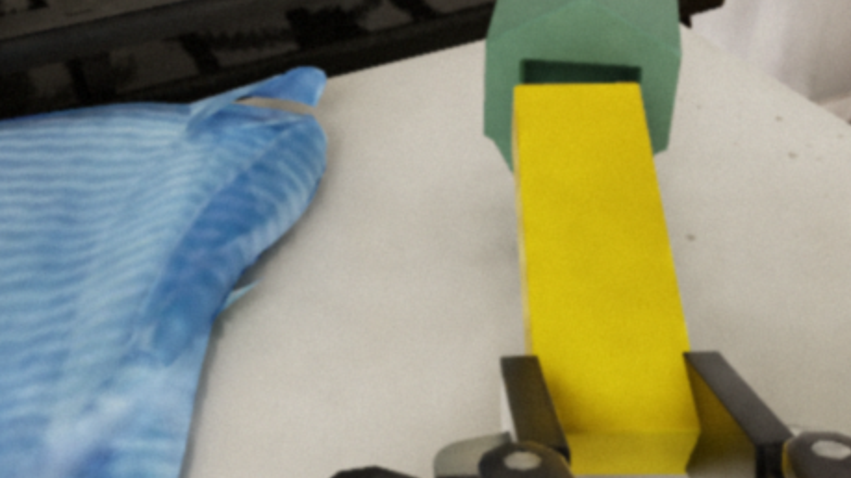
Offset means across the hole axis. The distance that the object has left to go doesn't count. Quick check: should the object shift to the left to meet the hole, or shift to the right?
It should shift to the right.
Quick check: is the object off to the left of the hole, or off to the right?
It's off to the left.
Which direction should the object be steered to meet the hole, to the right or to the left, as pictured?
It should be steered to the right.
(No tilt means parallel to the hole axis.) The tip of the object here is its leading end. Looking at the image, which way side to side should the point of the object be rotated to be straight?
Right
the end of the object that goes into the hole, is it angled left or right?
left
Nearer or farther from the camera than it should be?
nearer
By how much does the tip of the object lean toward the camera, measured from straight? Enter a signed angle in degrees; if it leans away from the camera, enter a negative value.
15°
